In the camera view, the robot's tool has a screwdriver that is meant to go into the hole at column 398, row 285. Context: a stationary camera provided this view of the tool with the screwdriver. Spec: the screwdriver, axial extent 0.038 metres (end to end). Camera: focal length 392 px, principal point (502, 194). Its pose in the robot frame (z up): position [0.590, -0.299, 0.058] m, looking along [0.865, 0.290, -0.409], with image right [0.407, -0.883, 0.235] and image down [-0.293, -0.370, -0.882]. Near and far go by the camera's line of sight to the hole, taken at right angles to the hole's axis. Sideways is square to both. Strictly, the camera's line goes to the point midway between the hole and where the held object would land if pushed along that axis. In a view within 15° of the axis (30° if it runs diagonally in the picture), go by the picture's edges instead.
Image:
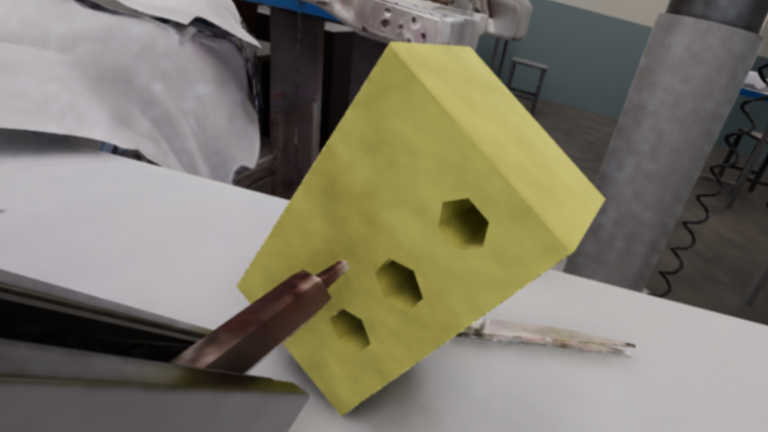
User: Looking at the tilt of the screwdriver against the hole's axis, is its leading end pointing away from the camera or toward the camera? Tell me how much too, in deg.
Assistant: 7° toward

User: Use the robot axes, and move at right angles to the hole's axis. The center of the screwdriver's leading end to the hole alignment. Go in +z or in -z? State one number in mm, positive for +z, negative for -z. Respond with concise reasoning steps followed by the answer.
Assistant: Move down in the image ≈ 8.9 mm, along [0.00, -0.80, -0.60]
Move away from the camera ≈ -3.8 mm, along [0.00, 0.60, -0.80]
z: 8.9 × -0.6 + -3.8 × -0.8 = -2.3 mm
Answer: -2.3

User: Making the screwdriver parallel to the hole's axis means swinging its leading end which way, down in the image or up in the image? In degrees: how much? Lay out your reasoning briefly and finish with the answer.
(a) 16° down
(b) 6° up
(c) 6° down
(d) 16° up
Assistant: Leading end at (344, 264)
20 mm back along its center line: (242, 343)
If it were straight, that would be at (238, 328)
The difference has a component of 14.7 px down in the image
At about 6.96 px/mm, that's 14.7 / 6.96 = 2.1 mm
Its rear end leans asin(2.1 / 20) = 6° that way, so its leading end points up in the image
Answer: c

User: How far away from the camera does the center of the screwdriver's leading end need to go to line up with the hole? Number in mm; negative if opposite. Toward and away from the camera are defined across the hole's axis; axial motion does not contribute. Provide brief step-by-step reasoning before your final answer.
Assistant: Leading end at (344, 264), hole at (398, 285)
Gap along the axis ≈ 4.4 mm
Pushed straight in, it lands at (361, 254)
Its miss has a component of 13.2 px away from the camera
Scale that way ≈ 3.52 px/mm
Offset = 13.2 / 3.52 = 3.8 mm
Answer: -3.8

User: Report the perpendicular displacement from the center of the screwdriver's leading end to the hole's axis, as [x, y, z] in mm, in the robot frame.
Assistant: [0.0, -9.4, -2.4]

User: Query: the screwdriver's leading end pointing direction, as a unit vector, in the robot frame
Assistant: [0.99, 0.01, 0.16]

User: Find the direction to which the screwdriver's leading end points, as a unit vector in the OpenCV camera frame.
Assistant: [0.43, -0.43, 0.79]
